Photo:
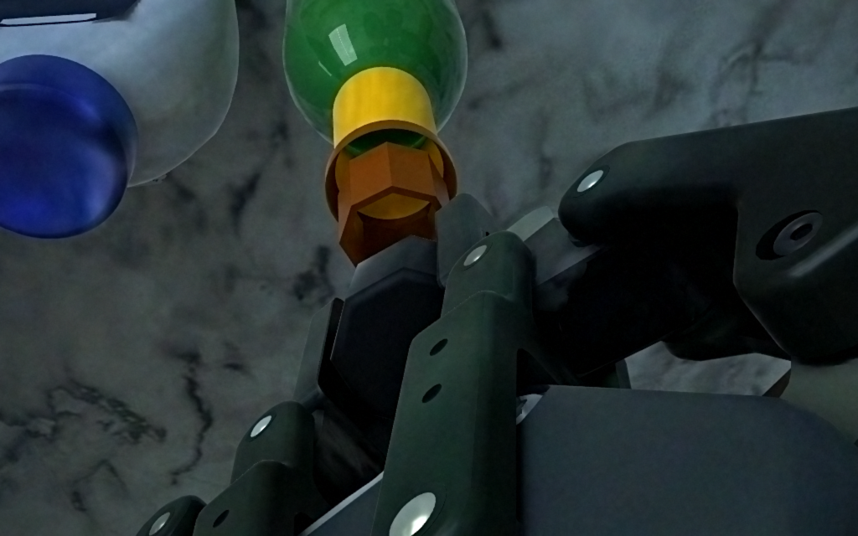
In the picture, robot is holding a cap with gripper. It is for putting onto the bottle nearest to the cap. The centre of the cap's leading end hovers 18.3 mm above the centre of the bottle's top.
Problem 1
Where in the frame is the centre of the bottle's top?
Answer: (397, 237)

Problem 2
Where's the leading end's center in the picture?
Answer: (422, 306)

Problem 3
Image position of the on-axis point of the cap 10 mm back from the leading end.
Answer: (419, 327)

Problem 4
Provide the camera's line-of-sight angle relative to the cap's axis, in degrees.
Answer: 20°

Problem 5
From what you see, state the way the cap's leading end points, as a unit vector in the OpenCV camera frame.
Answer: [0.04, -0.30, 0.95]

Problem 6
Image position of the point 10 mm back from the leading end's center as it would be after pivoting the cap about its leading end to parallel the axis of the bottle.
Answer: (427, 341)

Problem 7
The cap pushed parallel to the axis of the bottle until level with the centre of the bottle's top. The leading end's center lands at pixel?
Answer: (413, 250)

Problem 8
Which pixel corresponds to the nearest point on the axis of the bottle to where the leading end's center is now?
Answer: (404, 292)

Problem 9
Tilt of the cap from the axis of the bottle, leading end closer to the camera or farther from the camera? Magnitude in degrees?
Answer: farther, 17°

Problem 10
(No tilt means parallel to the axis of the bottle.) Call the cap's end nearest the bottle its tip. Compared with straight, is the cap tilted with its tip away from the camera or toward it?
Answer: It's tilted with its tip away from the camera.

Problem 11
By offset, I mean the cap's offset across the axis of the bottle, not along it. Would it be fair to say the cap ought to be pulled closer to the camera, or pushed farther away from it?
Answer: pulled

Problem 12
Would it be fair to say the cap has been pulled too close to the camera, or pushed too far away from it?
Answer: pushed
